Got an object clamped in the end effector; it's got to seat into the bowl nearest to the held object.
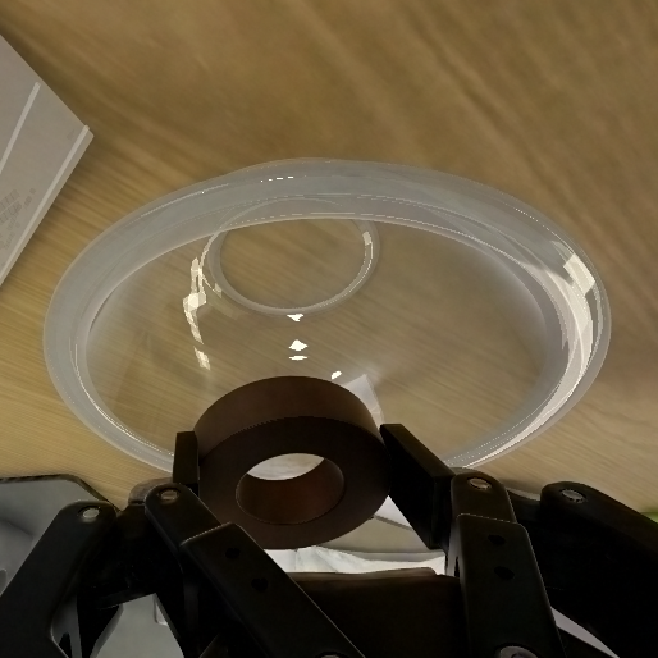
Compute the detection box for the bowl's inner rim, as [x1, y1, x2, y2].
[72, 215, 569, 489]

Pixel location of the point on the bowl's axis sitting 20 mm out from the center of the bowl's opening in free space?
[301, 455]

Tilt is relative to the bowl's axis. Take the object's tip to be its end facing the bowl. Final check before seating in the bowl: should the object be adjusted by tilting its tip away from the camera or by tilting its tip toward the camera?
It should be adjusted by tilting its tip 16° toward the camera.

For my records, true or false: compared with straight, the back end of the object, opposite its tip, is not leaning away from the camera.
True

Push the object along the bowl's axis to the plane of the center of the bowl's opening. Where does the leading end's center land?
[280, 417]

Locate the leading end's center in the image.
[280, 446]

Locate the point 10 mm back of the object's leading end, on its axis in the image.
[286, 469]

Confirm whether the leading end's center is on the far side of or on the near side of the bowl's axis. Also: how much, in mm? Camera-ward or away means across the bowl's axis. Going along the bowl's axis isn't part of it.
11.2 mm to the far side

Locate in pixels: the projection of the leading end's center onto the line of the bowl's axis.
[300, 431]

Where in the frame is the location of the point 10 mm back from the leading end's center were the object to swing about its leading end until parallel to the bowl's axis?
[281, 474]

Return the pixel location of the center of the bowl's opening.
[298, 401]

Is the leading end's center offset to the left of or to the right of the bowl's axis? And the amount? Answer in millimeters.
6.7 mm left

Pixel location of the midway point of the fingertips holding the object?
[285, 445]

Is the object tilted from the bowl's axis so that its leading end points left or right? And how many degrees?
9° left

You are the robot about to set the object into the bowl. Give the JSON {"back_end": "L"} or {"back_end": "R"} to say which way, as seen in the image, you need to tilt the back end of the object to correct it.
{"back_end": "L"}
